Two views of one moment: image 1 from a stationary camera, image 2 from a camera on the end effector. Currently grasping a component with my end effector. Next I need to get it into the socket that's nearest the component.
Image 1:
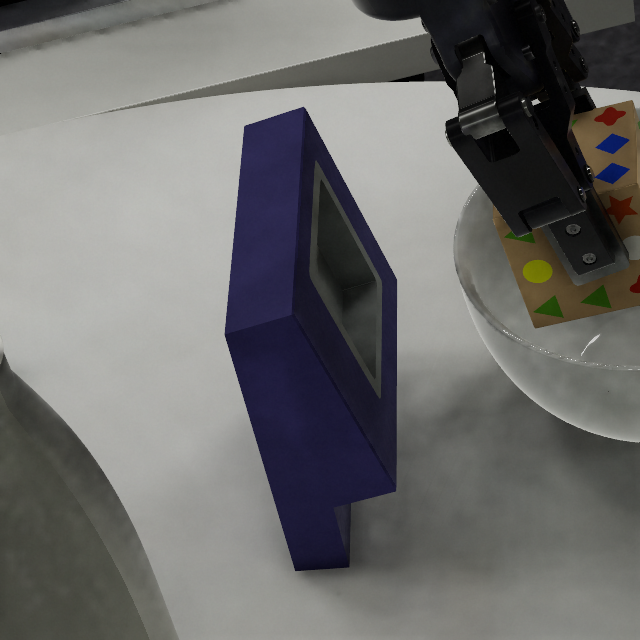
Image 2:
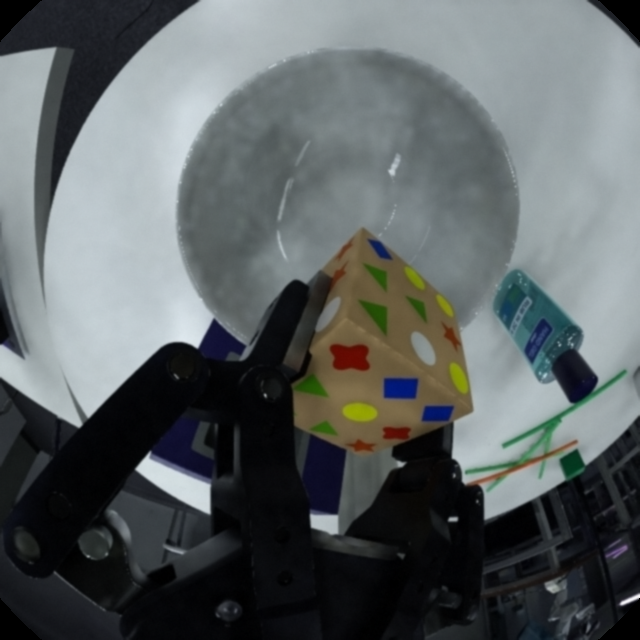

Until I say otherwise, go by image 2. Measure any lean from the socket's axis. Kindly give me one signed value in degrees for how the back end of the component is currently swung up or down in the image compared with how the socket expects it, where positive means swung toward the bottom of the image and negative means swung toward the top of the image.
-3°
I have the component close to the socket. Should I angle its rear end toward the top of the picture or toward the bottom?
Bottom
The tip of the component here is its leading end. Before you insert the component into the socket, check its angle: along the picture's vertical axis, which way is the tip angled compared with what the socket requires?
Down
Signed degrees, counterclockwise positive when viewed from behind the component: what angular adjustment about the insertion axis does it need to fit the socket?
+4
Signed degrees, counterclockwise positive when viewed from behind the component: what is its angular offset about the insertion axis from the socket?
-4
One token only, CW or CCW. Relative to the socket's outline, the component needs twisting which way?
CCW
